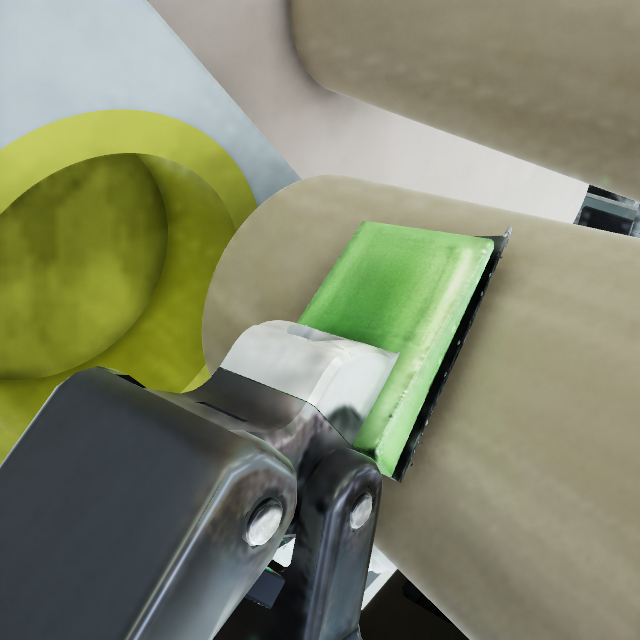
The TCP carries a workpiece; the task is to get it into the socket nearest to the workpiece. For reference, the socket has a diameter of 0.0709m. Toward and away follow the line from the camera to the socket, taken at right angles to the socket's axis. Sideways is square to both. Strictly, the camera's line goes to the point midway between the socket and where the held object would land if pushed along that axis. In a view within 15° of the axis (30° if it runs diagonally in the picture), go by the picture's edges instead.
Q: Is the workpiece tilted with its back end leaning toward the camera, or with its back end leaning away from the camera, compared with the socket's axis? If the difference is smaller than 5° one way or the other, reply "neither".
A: Toward

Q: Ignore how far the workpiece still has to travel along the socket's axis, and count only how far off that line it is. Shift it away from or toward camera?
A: Toward
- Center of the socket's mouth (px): (121, 308)
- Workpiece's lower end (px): (306, 299)
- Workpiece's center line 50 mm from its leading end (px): (462, 382)
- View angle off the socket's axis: 40°
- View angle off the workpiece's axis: 48°
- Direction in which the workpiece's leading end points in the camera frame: [-0.67, -0.37, 0.64]
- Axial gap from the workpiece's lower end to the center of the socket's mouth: 1.87 cm
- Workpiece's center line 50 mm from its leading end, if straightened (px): (471, 388)
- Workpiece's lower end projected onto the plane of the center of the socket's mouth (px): (258, 273)
